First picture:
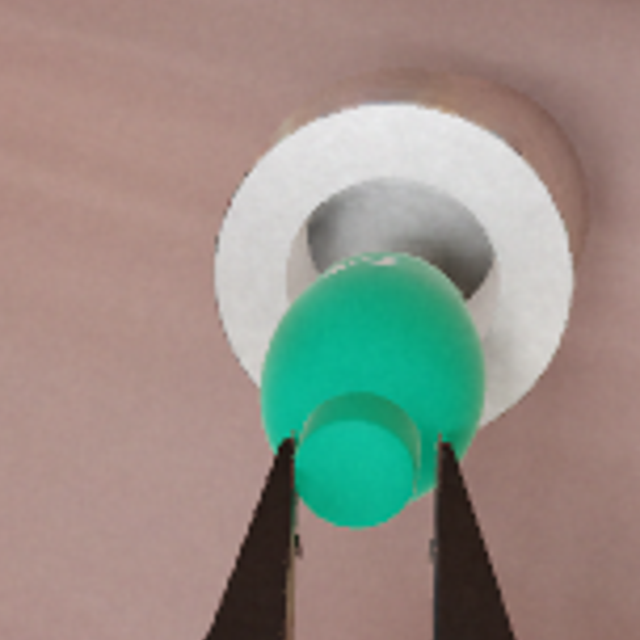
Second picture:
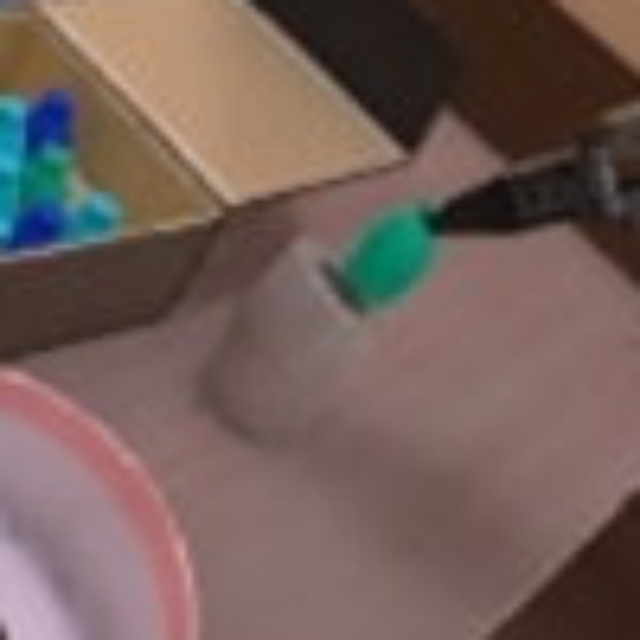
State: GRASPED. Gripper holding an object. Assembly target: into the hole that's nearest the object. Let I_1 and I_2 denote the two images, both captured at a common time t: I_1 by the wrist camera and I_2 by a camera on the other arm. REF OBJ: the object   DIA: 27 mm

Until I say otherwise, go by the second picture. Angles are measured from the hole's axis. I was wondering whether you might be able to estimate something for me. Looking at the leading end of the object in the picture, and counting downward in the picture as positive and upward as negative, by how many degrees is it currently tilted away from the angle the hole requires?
-2°

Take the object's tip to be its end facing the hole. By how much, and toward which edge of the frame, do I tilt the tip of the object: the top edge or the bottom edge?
2° toward the bottom edge

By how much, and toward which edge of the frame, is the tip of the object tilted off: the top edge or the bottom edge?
2° toward the top edge

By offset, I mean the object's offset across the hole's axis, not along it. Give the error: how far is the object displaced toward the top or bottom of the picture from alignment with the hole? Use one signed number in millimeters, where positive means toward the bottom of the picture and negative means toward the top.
+4.8 mm

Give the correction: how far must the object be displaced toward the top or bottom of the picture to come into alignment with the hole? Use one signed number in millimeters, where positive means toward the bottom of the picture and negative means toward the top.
-4.8 mm

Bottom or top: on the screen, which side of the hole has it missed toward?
bottom
